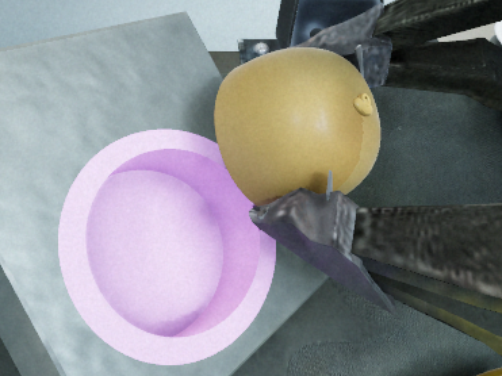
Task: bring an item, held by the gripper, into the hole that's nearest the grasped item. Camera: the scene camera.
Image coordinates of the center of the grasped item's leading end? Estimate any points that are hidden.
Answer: (271, 136)
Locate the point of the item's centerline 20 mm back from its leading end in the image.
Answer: (326, 118)
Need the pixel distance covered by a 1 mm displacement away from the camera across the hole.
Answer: 3.4
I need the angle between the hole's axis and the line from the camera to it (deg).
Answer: 31.1
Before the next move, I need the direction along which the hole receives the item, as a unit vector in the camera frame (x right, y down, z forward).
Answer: [-0.68, 0.38, 0.63]
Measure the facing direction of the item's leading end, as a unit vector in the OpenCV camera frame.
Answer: [-0.81, 0.28, 0.52]
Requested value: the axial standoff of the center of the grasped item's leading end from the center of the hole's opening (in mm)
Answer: 14.6
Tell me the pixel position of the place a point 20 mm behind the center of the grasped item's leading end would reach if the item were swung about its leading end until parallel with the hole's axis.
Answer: (316, 110)
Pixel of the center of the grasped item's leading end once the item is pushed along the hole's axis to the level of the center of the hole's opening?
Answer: (242, 152)
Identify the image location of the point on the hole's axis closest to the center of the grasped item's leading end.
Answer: (212, 221)
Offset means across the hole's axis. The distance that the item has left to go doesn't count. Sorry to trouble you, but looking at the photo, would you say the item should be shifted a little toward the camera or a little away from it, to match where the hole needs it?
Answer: toward
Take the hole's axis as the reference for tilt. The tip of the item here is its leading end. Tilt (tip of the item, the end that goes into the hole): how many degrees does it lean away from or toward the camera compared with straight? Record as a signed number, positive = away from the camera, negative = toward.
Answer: -8.1°
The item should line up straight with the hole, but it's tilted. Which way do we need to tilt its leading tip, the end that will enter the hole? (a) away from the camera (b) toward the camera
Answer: a
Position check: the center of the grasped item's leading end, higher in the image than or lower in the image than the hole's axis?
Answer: higher
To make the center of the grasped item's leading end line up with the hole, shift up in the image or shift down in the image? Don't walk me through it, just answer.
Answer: down
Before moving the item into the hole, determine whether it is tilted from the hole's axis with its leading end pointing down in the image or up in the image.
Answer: up
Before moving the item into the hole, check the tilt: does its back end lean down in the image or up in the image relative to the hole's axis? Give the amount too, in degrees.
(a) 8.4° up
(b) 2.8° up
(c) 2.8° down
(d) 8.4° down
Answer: d
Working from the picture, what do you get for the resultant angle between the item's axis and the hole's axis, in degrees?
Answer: 11.6
